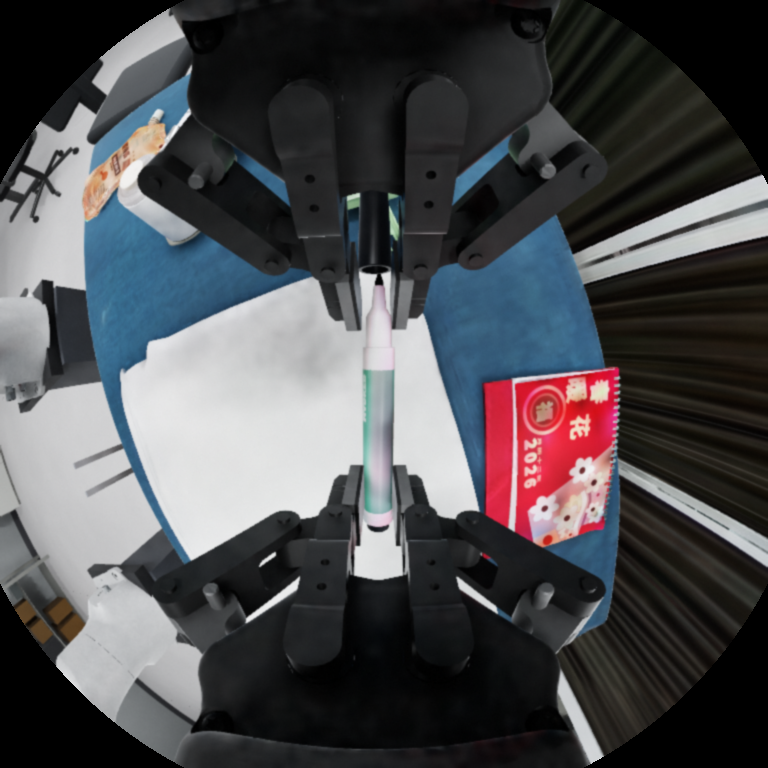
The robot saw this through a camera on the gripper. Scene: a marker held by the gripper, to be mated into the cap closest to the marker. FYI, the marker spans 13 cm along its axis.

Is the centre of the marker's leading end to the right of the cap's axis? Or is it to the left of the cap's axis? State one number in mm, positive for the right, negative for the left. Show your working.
Leading end at [379, 273], cap at [375, 269]
Gap along the axis ≈ 2.0 mm
Pushed straight in, it lands at [379, 269]
Its miss has a component of 4.0 px to the right
Scale that way ≈ 2.17 px/mm
Offset = 4.0 / 2.17 = 1.8 mm
Answer: +1.8
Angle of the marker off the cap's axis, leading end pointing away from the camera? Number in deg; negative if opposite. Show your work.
If it were straight, the marker would be seen about 74° from end-on
It's seen about 77° from end-on
Its rear end leans 77 - 74 = 3° further from the camera, so its leading end points nearer to the camera
Answer: -3
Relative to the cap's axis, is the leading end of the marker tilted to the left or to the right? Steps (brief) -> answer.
Leading end at [379, 273]
50 mm back along its center line: [378, 381]
If it were straight, that would be at [381, 382]
The difference has a component of 3.0 px to the left
At about 2.19 px/mm, that's 3.0 / 2.19 = 1.4 mm
Its rear end leans asin(1.4 / 50) = 2° that way, so its leading end points to the right
Answer: right
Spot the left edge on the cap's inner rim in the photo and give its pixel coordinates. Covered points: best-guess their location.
[361, 270]
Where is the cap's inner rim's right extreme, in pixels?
[388, 269]
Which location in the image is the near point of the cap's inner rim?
[374, 265]
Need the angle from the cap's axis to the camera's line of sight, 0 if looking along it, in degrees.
73
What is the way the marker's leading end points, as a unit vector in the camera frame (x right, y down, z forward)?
[0.01, -0.99, -0.14]
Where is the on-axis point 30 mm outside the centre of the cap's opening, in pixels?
[376, 333]
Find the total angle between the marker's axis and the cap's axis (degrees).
4
